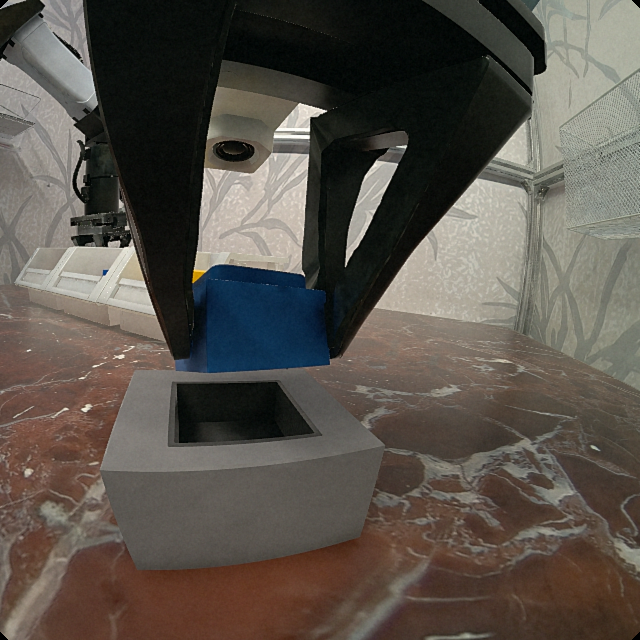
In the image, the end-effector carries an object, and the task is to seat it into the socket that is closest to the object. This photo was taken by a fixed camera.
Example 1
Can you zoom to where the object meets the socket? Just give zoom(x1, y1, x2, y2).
zoom(100, 230, 430, 560)
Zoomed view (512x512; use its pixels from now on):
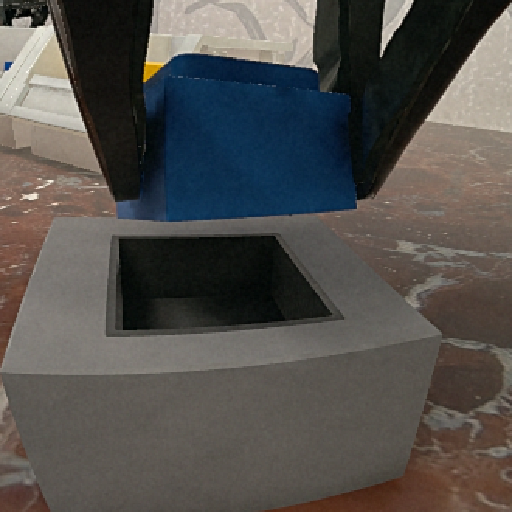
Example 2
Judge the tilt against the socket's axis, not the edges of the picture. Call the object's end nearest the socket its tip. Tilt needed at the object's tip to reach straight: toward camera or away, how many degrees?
Away, 19°
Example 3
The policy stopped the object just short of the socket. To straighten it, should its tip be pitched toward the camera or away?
Its tip should be pitched away from the camera.
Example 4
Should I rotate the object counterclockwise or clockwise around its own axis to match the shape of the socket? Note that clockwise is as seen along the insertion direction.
clockwise
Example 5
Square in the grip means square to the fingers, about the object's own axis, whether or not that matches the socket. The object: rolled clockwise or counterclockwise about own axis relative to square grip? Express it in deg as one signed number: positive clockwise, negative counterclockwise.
-13
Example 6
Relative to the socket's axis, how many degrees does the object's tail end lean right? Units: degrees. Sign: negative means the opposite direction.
-6
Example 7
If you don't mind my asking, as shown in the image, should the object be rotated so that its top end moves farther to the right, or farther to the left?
Its top end should move 6° farther to the right.
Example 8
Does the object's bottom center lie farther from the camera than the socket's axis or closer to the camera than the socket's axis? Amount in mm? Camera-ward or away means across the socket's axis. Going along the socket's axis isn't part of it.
farther, 1.5 mm
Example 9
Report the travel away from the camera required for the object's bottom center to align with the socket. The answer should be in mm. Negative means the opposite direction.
-1.5
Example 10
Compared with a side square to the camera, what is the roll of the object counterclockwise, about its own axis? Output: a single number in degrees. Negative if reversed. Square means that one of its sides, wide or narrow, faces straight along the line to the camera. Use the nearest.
25
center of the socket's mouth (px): [210, 274]
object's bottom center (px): [226, 216]
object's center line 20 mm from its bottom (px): [222, 101]
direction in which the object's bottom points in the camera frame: [0.06, 0.99, -0.12]
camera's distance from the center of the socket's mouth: 8.6 cm
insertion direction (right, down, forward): [-0.11, 0.98, 0.18]
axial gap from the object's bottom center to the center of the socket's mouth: 10.7 mm
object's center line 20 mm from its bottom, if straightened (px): [234, 100]
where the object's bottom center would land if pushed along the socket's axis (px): [224, 271]
